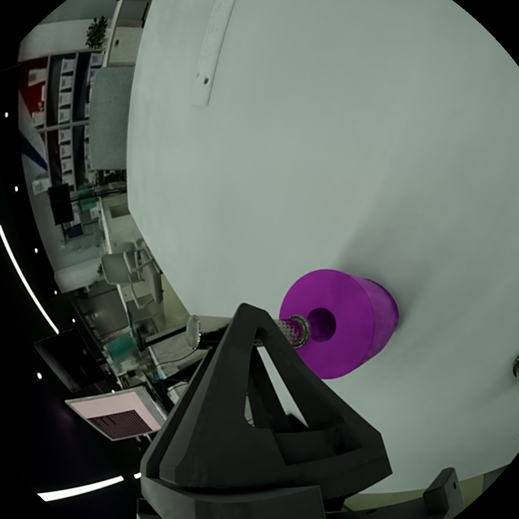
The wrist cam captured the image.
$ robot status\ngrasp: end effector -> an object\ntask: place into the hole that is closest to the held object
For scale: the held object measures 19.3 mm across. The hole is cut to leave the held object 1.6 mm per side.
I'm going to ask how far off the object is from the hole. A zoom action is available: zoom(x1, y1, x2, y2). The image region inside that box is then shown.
zoom(170, 240, 360, 430)
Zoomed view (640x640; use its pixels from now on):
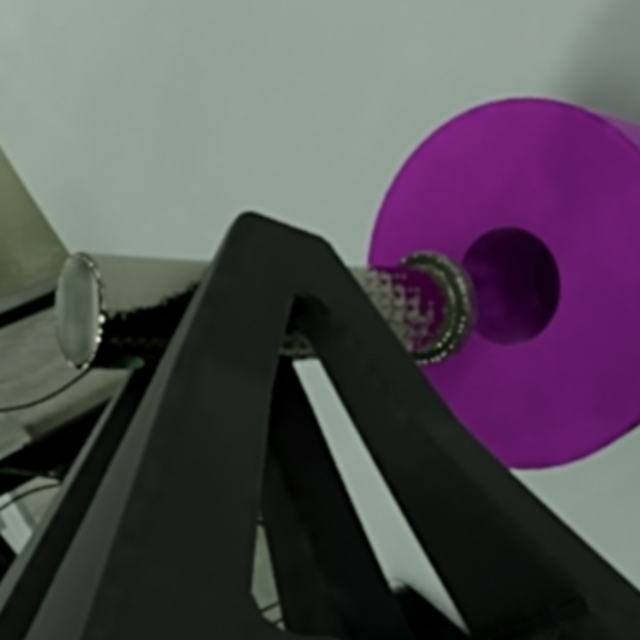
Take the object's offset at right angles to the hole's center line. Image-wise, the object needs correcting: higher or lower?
Higher
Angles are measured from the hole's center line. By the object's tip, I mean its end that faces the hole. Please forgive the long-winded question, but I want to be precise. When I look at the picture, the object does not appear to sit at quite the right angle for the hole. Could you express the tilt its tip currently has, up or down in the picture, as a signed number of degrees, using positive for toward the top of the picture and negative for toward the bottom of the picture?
-3°
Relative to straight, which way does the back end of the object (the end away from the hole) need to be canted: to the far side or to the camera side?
Camera side
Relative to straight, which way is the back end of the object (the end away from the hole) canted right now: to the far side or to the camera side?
Far side
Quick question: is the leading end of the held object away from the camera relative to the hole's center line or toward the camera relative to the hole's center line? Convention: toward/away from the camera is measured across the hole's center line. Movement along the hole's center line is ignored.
away
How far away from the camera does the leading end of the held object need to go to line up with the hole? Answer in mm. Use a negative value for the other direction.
-4
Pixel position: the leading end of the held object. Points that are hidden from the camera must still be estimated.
[433, 307]
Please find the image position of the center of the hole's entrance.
[506, 286]
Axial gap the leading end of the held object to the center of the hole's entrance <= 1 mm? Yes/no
no
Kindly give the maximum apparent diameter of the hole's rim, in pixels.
119 px
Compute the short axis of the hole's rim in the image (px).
102 px
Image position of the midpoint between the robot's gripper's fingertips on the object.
[250, 262]
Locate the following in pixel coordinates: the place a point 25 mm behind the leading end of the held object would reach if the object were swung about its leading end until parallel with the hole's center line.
[332, 319]
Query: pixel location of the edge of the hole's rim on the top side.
[499, 227]
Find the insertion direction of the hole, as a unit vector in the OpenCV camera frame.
[0.72, 0.17, 0.67]
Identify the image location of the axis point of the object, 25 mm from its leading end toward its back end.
[325, 312]
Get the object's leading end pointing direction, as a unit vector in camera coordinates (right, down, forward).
[0.76, 0.19, 0.62]
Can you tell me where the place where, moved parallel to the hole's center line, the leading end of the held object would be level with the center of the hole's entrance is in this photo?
[487, 299]
